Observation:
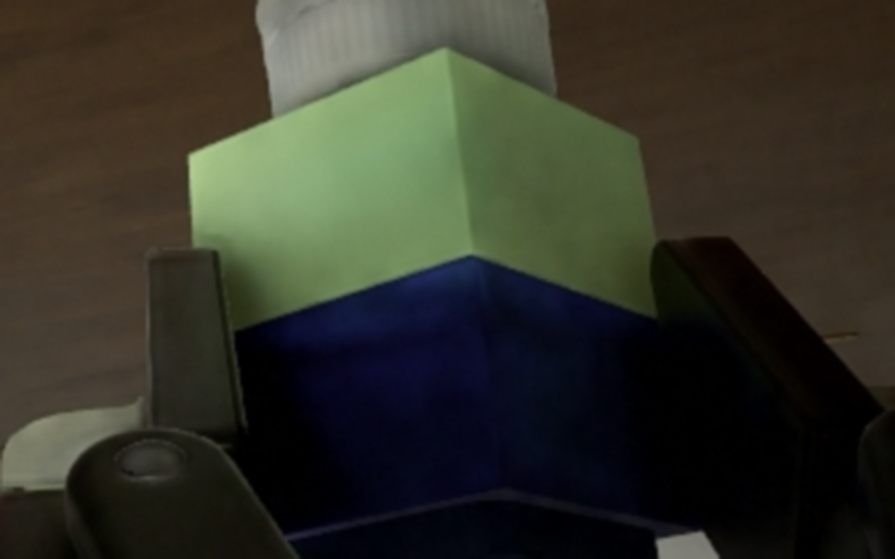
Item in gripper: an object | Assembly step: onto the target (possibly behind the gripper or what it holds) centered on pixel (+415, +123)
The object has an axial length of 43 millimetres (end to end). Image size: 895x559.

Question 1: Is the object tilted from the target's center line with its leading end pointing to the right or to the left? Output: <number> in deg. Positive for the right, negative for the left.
1

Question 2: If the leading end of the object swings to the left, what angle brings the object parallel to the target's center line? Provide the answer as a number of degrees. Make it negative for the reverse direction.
1

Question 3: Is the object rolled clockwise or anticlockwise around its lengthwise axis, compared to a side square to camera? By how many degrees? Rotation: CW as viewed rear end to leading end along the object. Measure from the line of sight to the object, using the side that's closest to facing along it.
35 degrees anticlockwise

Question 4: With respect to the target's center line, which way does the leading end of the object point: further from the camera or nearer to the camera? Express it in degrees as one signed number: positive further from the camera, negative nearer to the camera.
-1

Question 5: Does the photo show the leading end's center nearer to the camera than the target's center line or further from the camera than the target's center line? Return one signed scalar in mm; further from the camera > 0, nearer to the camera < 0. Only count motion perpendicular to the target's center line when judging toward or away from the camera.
2

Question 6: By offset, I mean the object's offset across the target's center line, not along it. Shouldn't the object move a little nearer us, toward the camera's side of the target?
Yes

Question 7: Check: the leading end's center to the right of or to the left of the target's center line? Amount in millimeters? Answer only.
1 mm left

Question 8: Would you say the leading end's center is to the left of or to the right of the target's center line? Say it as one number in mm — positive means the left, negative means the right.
1
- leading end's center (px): (412, 144)
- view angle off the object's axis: 68 degrees
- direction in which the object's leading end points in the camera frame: [-0.04, -0.89, 0.45]
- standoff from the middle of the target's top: 1 mm
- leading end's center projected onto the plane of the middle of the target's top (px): (411, 133)
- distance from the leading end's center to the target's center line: 2 mm
